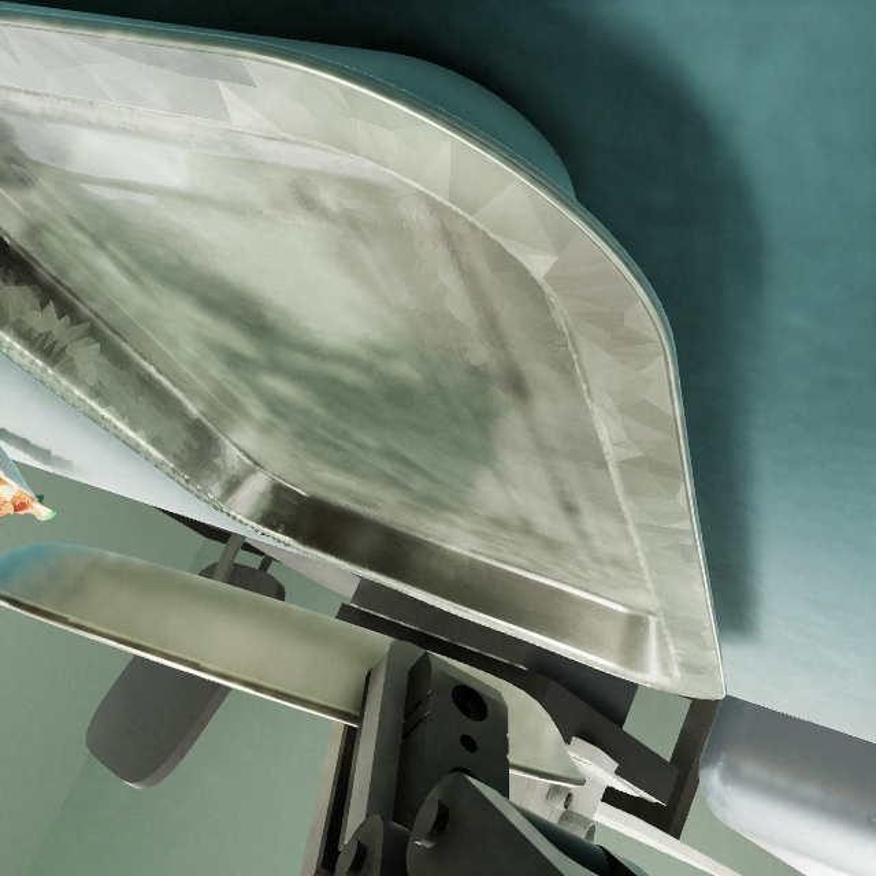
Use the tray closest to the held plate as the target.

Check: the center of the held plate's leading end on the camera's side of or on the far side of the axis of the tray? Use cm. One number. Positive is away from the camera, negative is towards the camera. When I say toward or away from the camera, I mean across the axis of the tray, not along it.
0.65

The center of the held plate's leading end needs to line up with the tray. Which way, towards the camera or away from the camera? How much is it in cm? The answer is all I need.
Towards, 0.65 cm

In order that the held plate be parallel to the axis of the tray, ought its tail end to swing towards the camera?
Yes

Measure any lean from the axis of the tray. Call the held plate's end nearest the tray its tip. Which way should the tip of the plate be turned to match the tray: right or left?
Right

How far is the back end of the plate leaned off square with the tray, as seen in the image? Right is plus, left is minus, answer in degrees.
7.9°

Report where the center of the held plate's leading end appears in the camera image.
(297, 612)

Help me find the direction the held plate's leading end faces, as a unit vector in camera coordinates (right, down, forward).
[0.29, -0.93, 0.24]

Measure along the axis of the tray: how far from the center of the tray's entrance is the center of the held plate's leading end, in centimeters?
3.06 cm

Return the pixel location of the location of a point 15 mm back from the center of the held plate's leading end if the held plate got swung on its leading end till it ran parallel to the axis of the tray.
(266, 676)

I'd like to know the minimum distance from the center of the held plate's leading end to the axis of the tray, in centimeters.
1.61 cm
